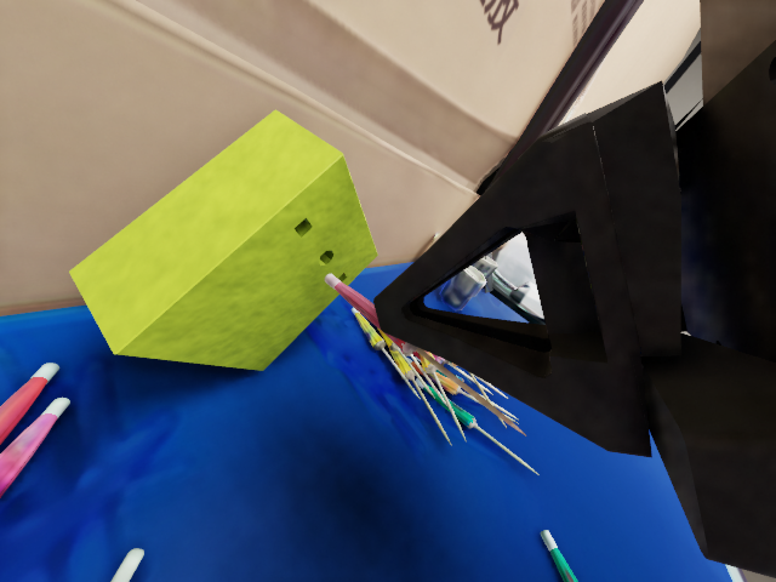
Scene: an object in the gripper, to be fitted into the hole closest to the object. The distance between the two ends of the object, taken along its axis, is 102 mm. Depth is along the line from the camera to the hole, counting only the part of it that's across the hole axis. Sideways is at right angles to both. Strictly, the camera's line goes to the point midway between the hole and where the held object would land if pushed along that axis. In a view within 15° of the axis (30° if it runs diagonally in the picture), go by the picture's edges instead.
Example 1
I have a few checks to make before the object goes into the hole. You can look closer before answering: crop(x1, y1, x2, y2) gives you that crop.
crop(240, 200, 370, 330)
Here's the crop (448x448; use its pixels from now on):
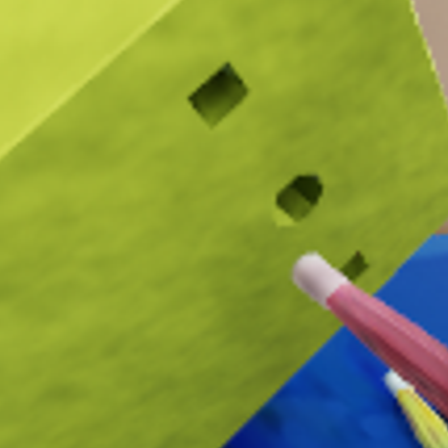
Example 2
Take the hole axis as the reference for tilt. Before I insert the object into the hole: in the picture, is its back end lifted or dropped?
Lifted
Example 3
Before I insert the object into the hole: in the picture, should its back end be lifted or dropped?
Dropped
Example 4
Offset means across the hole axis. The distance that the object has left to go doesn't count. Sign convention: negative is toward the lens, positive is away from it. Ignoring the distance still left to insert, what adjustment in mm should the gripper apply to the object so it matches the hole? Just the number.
3.6
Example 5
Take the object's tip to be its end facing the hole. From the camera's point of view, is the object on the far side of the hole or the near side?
The near side
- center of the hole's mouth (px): [297, 200]
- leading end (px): [300, 265]
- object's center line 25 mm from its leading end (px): [427, 366]
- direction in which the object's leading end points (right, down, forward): [-0.75, -0.55, 0.38]
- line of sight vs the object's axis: 55°
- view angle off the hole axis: 56°
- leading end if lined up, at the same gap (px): [342, 239]
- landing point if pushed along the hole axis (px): [255, 223]
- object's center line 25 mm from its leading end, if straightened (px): [423, 377]
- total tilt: 5°
